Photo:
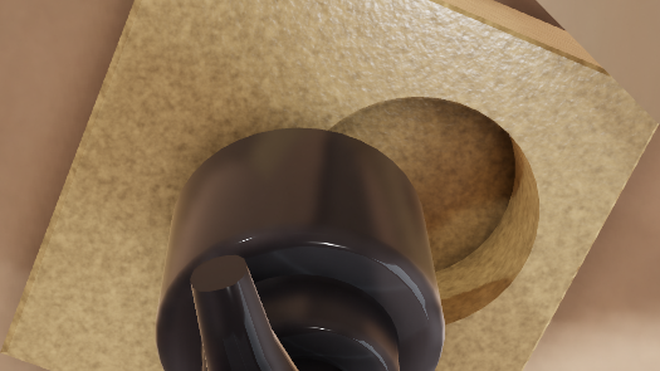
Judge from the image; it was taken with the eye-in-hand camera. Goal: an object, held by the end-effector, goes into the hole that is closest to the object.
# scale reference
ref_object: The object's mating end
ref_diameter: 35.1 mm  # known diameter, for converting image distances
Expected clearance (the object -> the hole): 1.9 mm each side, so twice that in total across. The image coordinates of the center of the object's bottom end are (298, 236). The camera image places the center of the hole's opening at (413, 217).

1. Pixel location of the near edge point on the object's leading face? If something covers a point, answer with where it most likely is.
(276, 129)
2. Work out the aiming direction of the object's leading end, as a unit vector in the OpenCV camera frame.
[-0.01, -0.50, 0.87]
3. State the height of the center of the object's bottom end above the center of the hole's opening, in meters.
0.0158
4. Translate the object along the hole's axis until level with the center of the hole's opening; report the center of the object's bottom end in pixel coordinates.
(297, 192)
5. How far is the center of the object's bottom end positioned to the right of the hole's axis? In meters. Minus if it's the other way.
-0.0170
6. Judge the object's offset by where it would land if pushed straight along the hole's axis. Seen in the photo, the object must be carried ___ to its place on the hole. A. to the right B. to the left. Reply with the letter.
A
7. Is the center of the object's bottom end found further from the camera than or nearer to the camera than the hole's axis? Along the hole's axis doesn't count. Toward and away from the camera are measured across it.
Nearer
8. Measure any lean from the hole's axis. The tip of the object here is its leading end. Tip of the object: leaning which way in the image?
Right
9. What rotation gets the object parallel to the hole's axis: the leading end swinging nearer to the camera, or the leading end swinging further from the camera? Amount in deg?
12.1° further
